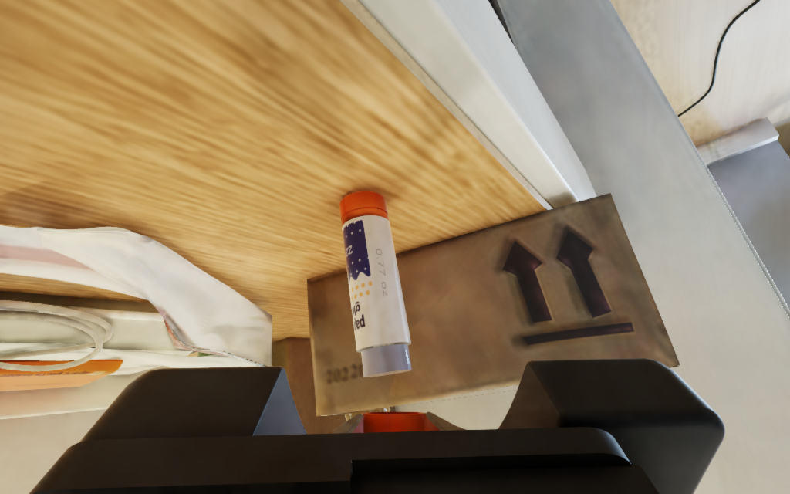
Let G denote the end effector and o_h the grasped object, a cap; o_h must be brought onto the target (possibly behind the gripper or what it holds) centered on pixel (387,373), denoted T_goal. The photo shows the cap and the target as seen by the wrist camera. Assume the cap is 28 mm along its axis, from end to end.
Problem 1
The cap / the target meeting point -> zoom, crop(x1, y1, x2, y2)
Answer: crop(340, 330, 450, 440)
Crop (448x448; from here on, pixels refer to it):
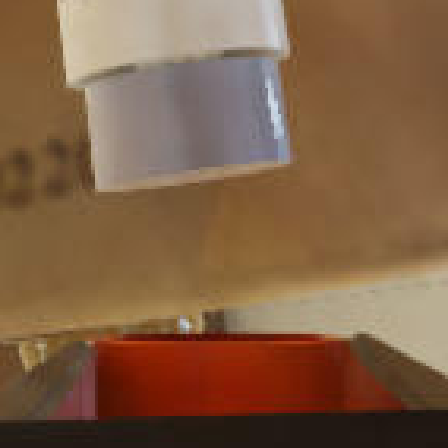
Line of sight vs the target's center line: 87°
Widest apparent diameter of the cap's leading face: 259 px
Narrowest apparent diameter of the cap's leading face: 11 px
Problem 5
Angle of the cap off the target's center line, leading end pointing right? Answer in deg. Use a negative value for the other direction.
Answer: 8
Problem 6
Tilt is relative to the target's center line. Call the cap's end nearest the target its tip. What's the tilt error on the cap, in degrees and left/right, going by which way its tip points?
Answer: 8° right
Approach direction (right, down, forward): [-0.14, -0.91, 0.38]
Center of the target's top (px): [194, 176]
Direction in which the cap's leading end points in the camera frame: [0.00, -0.92, 0.38]
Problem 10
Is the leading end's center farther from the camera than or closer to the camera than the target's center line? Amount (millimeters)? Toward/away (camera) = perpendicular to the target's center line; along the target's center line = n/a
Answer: Can't tell exactly from this view: probably between 26 mm closer and 1 mm closer. A closer look or another angle would help.
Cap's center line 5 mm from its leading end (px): [219, 391]
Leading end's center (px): [219, 337]
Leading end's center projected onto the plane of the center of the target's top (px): [197, 173]
